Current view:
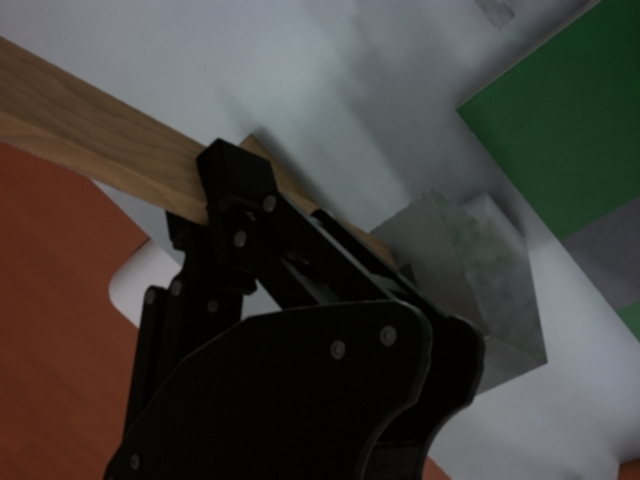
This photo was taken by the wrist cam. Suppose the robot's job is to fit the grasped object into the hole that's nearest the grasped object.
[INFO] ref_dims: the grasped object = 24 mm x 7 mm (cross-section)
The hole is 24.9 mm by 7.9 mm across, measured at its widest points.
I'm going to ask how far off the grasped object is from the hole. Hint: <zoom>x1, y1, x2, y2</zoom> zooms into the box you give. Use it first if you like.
<zoom>250, 200, 450, 400</zoom>
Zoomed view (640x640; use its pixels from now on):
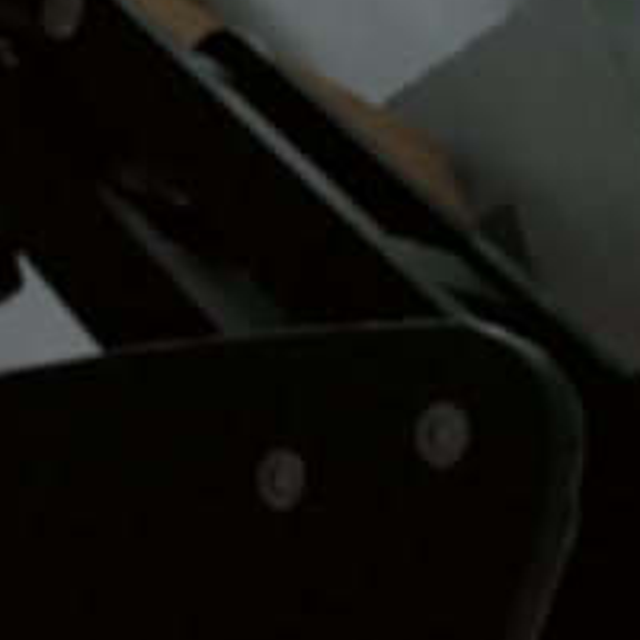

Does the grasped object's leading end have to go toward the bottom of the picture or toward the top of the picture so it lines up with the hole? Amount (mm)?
Down, 4.5 mm

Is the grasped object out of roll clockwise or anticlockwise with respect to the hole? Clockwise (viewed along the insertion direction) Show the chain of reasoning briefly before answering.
Across its leading end, its midline runs from (424, 253) to (472, 216)
Matched to the hole, that would run from (423, 250) to (473, 219)
So it's rolled about 6° anticlockwise
Answer: Anticlockwise

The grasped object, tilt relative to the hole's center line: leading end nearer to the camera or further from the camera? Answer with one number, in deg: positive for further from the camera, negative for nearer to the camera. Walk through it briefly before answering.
Leading end at (448, 235)
10 mm back along its center line: (391, 207)
If it were straight, that would be at (390, 206)
The difference has a component of 1.3 px nearer to the camera
At about 7.03 px/mm, that's 1.3 / 7.03 = 0.2 mm
Its rear end leans asin(0.2 / 10) = 1° that way, so its leading end points further from the camera
Answer: 1

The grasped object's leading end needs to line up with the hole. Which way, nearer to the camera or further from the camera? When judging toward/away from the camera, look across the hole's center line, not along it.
Nearer

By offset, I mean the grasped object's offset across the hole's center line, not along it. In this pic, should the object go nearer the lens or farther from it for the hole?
Nearer

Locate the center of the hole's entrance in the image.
(513, 314)

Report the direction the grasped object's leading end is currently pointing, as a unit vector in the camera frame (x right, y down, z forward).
[0.67, 0.32, 0.67]

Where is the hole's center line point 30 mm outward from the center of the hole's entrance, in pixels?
(327, 227)

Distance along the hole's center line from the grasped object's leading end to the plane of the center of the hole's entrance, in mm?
1.2 mm

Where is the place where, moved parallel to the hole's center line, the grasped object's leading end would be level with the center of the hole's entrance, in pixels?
(455, 238)
